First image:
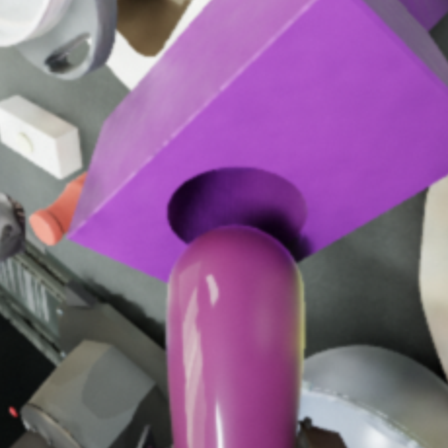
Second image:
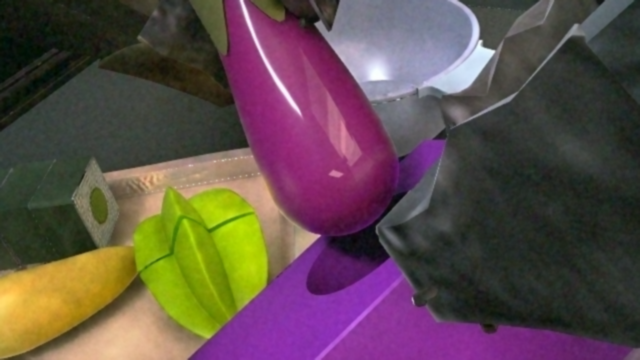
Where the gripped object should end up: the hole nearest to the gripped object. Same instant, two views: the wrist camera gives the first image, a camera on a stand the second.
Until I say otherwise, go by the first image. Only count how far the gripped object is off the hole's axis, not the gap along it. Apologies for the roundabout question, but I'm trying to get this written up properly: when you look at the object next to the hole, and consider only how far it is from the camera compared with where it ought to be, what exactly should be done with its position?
Move it closer to the camera

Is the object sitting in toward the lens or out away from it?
out

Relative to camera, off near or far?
Far

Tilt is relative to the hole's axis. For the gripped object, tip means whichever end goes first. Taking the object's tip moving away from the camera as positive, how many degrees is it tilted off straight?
-20°

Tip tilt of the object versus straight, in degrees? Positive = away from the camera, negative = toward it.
-20°
